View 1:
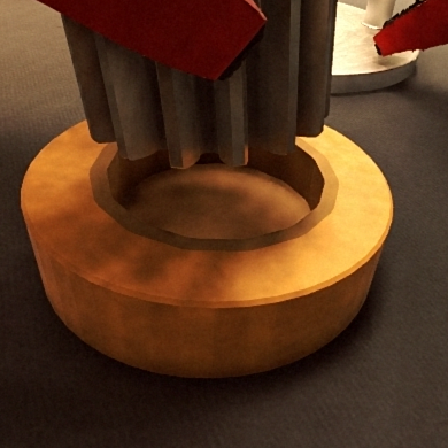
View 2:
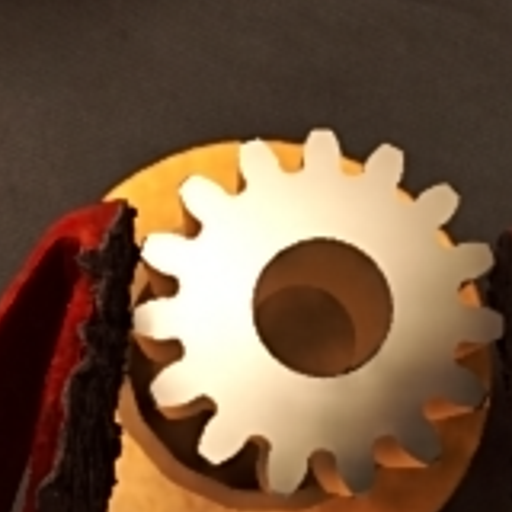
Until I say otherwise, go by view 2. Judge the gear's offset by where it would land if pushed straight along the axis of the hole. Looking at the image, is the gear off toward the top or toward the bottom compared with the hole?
It's off toward the bottom of the image.

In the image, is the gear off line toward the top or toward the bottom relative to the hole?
Toward the bottom

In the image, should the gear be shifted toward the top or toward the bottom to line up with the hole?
Toward the top

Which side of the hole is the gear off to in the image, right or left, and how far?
Right, 3 mm

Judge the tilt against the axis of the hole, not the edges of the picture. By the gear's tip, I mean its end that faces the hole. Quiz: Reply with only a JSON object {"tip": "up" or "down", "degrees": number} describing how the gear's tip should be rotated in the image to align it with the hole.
{"tip": "down", "degrees": 6}

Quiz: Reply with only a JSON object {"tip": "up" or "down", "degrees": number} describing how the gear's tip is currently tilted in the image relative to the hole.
{"tip": "up", "degrees": 6}

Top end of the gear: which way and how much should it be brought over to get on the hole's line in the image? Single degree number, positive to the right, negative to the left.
3°

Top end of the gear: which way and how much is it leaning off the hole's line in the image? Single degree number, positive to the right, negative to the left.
-3°

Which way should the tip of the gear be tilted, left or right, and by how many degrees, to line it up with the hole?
Left, 3 degrees
